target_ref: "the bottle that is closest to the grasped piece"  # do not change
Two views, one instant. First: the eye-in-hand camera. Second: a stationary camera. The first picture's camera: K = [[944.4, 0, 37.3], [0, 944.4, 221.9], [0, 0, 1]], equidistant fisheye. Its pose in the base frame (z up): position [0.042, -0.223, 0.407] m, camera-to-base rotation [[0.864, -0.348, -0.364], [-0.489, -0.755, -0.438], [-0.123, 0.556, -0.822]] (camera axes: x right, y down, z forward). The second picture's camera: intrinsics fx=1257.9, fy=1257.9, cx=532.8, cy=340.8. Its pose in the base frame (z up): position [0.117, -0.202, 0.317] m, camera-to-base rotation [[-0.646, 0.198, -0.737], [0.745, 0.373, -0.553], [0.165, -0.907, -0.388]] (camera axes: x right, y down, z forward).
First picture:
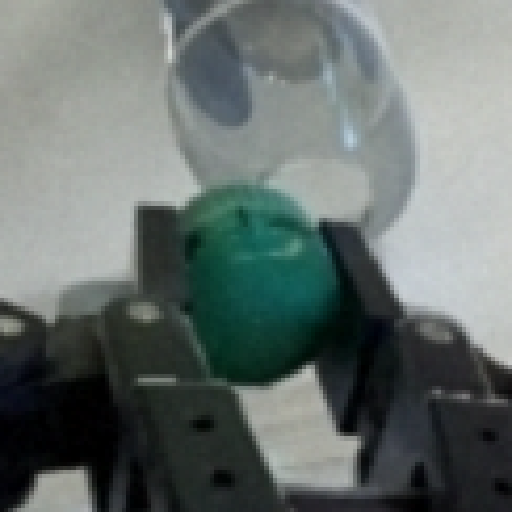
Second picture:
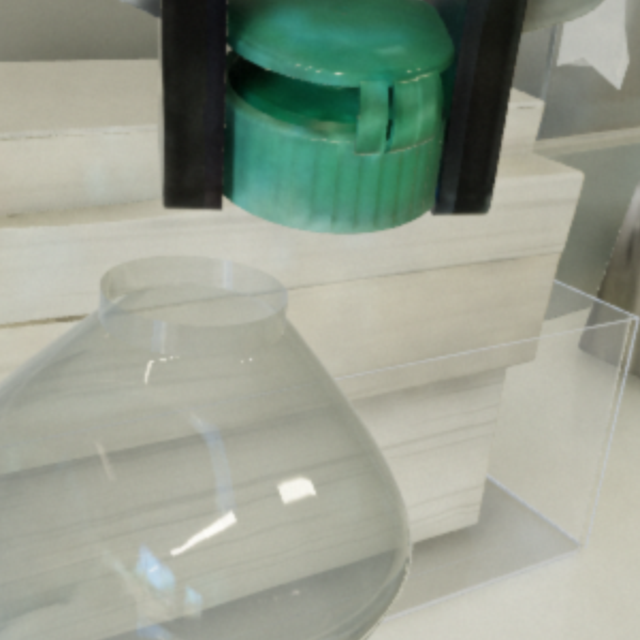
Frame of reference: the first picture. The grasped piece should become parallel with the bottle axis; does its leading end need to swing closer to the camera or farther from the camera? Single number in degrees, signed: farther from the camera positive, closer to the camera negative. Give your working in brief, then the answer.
If it were straight, the grasped piece would be seen about 36° from end-on
It's seen about 25° from end-on
Its back end leans 36 - 25 = 11° closer to the camera, so its leading end points farther from the camera
=> -11
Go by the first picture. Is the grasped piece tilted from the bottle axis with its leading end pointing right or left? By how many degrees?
left, 7°
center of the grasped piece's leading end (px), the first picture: [238, 260]
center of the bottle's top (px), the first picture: [311, 197]
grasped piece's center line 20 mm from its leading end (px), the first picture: [255, 310]
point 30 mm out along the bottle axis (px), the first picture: [331, 292]
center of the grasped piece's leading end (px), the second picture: [326, 172]
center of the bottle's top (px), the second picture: [193, 319]
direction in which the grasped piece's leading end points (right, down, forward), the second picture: [-0.17, 0.79, 0.58]
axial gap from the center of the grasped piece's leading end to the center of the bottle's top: 20.2 mm
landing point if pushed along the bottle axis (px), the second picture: [311, 316]
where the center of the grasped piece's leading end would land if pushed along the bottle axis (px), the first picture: [233, 199]
